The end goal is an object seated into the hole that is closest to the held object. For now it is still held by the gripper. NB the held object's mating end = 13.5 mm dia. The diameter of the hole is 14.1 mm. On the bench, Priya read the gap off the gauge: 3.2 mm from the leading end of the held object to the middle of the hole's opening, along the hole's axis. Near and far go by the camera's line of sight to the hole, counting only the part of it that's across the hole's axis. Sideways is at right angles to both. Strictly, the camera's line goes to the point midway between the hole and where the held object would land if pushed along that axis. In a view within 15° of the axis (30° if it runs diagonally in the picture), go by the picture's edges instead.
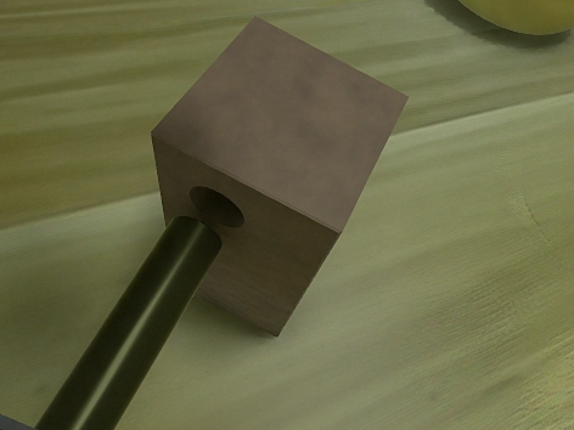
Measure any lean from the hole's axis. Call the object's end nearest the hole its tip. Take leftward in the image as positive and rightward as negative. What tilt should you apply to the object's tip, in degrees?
-3°
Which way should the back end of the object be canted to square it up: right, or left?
It should be canted left.
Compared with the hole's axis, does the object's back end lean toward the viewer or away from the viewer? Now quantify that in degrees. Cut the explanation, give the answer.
5 deg toward
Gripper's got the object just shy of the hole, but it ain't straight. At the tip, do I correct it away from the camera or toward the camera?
Toward
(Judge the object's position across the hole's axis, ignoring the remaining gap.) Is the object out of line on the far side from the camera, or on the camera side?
On the far side from the camera, 10.4 mm.
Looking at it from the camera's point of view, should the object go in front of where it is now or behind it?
front
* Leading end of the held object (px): x=198, y=232
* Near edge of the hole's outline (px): x=225, y=196
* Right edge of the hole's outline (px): x=243, y=225
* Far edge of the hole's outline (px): x=209, y=218
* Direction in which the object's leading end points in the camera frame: [0.31, -0.78, 0.55]
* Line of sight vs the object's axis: 63 deg
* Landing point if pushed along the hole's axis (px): x=205, y=222
